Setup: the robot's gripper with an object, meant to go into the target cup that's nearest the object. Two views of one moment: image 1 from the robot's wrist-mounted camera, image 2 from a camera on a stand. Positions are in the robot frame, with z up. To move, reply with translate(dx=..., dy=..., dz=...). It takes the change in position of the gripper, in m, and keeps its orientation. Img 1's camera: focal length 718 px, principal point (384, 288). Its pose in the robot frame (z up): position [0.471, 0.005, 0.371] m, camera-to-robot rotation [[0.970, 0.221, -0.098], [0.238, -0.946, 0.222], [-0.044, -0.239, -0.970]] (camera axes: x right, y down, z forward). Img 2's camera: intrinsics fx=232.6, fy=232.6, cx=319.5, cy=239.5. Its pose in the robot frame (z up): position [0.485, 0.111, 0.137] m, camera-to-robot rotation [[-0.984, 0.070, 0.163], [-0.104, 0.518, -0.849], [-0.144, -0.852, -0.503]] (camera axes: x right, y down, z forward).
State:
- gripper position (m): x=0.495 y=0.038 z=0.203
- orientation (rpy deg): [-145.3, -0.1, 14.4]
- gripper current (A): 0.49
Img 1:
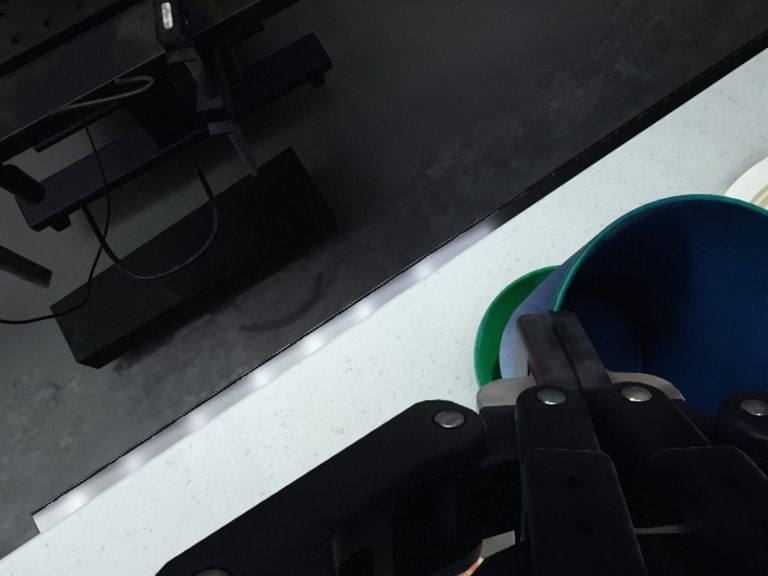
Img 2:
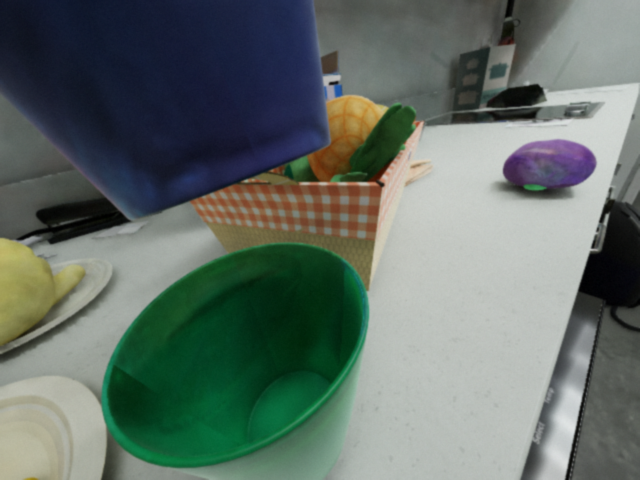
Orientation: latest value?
[-145.3, -0.1, 14.4]
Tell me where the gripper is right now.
x=0.495 y=0.038 z=0.203
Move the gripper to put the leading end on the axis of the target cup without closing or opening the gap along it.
translate(dx=0.008, dy=0.007, dz=0.000)
